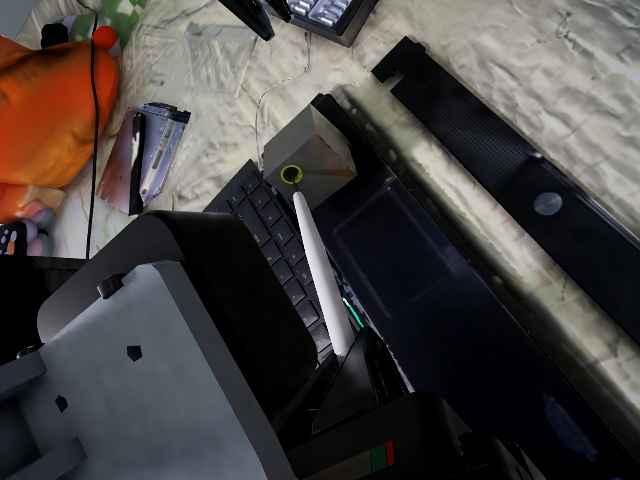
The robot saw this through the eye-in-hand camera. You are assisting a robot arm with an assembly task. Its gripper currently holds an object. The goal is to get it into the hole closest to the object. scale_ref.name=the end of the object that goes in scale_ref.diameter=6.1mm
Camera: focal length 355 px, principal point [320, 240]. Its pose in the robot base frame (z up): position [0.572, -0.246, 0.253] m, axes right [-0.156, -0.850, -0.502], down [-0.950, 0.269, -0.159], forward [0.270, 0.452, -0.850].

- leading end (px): [291, 173]
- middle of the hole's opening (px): [291, 174]
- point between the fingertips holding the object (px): [359, 344]
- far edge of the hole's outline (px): [292, 182]
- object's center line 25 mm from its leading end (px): [299, 201]
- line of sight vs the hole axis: 33°
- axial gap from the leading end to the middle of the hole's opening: 2 mm
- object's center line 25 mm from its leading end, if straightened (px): [293, 197]
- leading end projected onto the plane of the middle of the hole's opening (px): [291, 172]
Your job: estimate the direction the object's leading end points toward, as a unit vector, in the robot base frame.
[0.93, 0.28, -0.26]
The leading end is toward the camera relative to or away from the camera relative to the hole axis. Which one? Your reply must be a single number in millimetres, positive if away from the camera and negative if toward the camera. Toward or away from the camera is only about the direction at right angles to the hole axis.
-2
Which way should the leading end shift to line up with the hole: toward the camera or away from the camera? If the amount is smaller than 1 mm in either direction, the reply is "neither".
away
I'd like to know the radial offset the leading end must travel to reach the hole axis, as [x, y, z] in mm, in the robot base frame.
[-0.9, 0.6, -1.4]
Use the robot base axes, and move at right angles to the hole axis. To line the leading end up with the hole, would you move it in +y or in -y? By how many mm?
1 mm +y
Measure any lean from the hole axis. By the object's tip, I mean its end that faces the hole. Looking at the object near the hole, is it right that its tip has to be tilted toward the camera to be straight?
No
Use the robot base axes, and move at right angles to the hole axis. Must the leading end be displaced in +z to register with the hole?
no
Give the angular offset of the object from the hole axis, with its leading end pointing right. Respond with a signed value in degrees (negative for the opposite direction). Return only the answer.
-8
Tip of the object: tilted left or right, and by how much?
Left by 8°
